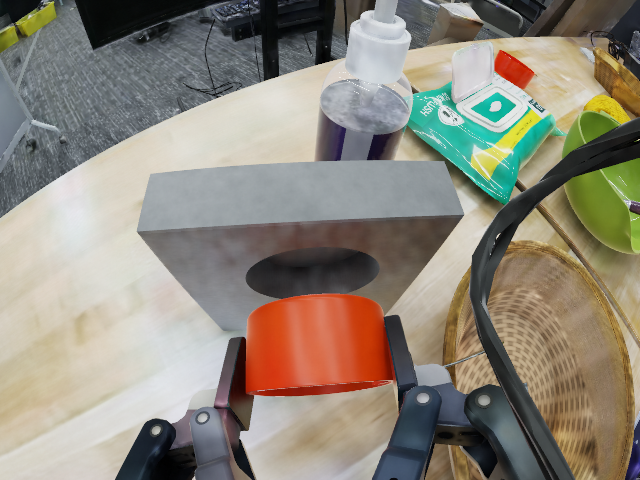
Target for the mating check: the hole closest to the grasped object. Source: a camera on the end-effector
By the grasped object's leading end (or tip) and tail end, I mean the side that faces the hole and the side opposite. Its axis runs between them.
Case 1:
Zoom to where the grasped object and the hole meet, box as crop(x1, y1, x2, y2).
crop(210, 180, 450, 420)
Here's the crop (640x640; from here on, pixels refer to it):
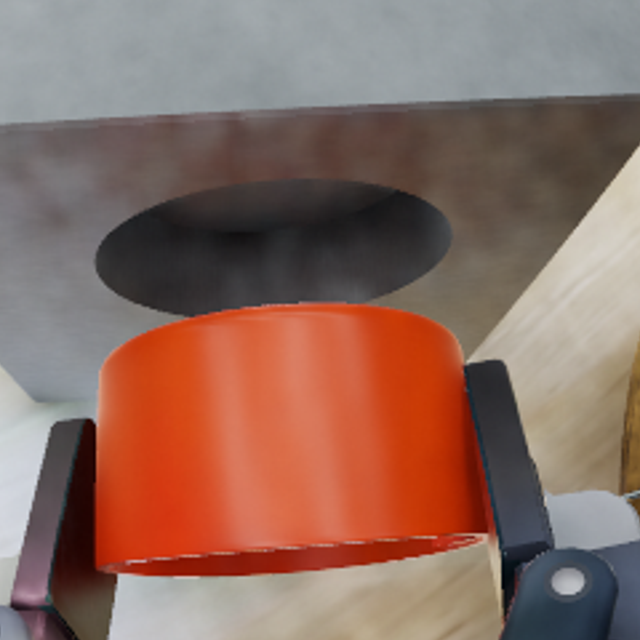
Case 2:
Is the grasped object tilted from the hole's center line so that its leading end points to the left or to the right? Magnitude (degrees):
0.5° right
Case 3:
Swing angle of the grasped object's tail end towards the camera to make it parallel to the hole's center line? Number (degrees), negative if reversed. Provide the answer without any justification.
-1.4
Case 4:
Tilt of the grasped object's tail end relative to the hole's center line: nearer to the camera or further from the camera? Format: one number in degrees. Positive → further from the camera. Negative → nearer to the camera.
-1.4
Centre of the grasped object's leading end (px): x=280, y=362
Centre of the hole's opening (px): x=274, y=262
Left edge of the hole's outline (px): x=98, y=276
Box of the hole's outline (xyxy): [96, 179, 452, 320]
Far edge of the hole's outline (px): x=279, y=318
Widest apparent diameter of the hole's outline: 358 px
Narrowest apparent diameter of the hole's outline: 138 px
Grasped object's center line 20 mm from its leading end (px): x=289, y=480
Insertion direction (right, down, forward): [-0.09, -0.87, 0.48]
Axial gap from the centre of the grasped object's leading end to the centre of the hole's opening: 17.8 mm
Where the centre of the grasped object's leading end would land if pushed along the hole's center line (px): x=271, y=264
